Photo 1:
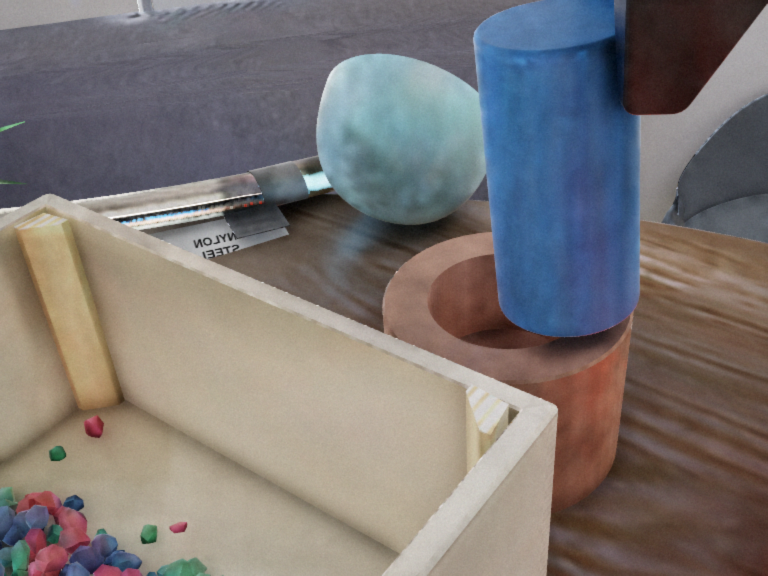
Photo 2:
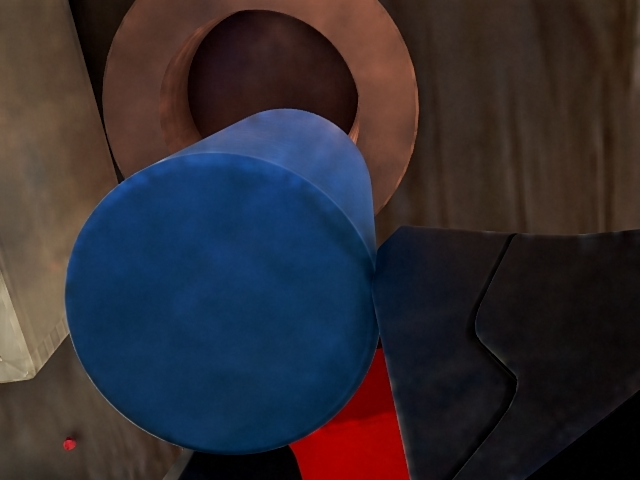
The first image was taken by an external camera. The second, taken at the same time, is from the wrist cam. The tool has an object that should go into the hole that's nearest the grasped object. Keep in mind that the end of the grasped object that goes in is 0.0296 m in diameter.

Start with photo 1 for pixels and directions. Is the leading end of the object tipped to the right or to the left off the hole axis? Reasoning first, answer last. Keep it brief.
Leading end at x=568, y=297
50 mm back along its center line: x=556, y=74
If it were straight, that would be at x=583, y=78
The difference has a component of 27.6 px to the left
At about 5.56 px/mm, that's 27.6 / 5.56 = 5.0 mm
Its rear end leans asin(5.0 / 50) = 6° that way, so its leading end points to the right
So: Right

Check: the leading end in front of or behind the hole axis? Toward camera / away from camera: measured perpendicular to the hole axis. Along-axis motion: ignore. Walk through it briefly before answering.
Photo 1: leading end at x=568, y=297, hole at x=505, y=298
Photo 2: leading end at x=286, y=194, hole at x=259, y=115
Let g be the gap along the axis, d the offset away from photo 1's camera, and s the offset to the right in photo 1
s ≈ 13.3 mm
In photo 1 it looks 0.4 mm out along the axis: 0.8 g + 0.6 d - 0.02 s = 0.4
In photo 2 it looks 8.5 mm out along the axis: 0.21 g - 0.93 d + 0.31 s = 8.5
Solving: g = 3.7 mm, d = -3.9 mm
So: In front

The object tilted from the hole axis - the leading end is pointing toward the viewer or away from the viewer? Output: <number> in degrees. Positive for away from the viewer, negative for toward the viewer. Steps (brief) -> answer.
If it were straight, the object would be seen about 53° from end-on
It's seen about 56° from end-on
Its rear end leans 56 - 53 = 3° away from the viewer, so its leading end points toward the viewer
So: -3

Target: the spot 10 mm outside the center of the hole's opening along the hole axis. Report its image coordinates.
x=506, y=261

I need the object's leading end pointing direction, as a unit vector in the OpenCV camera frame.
[0.15, 0.83, 0.54]

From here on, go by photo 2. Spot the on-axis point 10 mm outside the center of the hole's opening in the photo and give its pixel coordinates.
x=251, y=126

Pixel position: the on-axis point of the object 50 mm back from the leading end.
x=236, y=279

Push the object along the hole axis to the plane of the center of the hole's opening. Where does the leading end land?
x=288, y=188

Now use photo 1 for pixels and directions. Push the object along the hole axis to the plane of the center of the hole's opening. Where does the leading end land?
x=567, y=311

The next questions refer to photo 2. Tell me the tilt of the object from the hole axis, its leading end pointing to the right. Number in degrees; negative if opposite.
1
